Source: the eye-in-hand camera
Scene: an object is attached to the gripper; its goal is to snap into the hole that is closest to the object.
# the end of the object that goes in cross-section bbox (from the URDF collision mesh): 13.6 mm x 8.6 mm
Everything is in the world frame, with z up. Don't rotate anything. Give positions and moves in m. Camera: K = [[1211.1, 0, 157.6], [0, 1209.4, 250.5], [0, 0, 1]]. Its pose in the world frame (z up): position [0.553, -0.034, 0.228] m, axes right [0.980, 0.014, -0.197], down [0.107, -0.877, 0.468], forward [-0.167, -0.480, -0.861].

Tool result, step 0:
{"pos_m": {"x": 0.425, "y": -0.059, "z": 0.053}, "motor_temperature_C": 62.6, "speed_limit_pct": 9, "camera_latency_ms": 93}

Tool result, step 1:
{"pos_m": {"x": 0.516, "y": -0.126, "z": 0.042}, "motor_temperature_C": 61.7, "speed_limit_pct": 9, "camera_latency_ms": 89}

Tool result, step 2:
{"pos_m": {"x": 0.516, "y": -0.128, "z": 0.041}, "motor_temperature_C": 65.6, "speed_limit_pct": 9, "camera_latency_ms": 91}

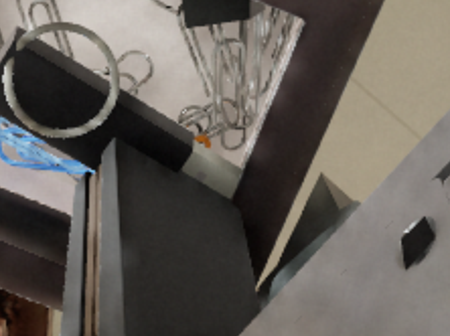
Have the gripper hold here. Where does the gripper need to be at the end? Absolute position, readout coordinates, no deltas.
{"x": 0.516, "y": -0.128, "z": 0.041}
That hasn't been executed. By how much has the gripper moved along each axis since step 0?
{"x": 0.091, "y": -0.069, "z": -0.012}
